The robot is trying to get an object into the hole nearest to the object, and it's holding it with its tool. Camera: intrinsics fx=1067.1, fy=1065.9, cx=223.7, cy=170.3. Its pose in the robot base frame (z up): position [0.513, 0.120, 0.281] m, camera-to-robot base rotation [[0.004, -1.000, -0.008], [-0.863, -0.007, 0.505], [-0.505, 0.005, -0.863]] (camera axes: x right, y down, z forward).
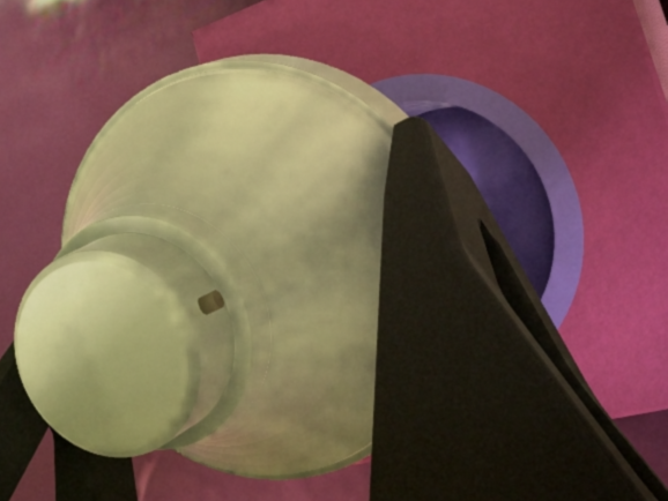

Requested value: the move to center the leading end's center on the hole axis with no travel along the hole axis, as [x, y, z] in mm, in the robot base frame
[-1.9, 11.4, 0.0]
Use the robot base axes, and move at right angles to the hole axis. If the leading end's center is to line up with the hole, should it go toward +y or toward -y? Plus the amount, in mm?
+y, 11.4 mm
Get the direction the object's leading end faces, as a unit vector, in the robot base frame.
[0.12, 0.12, -0.99]
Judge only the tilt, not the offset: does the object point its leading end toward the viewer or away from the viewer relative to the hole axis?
Away
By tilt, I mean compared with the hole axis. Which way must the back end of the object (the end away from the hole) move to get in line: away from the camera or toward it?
Away from the camera
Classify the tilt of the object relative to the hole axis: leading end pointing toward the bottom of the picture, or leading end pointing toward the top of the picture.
Up
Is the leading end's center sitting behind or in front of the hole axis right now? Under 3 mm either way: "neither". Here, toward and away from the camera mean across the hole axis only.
In front
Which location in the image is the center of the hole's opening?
[417, 235]
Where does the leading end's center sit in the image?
[266, 261]
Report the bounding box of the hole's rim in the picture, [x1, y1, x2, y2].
[296, 101, 553, 370]
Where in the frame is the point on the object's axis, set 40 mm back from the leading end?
[133, 337]
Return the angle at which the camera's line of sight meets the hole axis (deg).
20 deg
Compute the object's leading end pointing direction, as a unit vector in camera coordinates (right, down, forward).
[0.40, -0.13, 0.91]
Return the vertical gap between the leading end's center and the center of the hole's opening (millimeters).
93.0 mm
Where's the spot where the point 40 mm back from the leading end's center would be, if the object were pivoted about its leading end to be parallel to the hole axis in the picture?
[95, 290]
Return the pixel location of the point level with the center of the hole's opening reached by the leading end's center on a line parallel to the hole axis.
[467, 228]
